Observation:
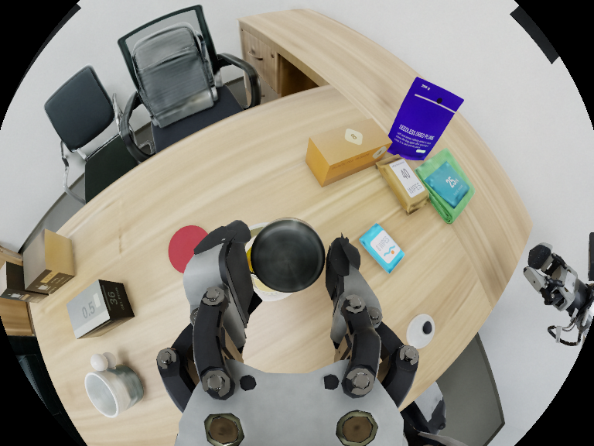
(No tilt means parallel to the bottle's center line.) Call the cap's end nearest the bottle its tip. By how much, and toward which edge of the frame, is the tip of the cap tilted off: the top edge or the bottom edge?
25.3° toward the top edge
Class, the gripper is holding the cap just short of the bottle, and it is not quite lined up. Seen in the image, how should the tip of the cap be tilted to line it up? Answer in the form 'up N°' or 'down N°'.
down 25.3°
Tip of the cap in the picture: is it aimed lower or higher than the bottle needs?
higher
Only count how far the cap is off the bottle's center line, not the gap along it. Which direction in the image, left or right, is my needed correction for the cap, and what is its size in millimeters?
Left, 16.6 mm
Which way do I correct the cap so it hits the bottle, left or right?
left
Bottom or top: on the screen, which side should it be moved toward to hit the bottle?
top
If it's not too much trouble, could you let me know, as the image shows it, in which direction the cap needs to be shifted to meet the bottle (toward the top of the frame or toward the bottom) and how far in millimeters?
Toward the top of the frame, 2.4 mm
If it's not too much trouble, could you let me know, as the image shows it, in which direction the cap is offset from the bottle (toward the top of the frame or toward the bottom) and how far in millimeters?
Toward the bottom of the frame, 2.4 mm
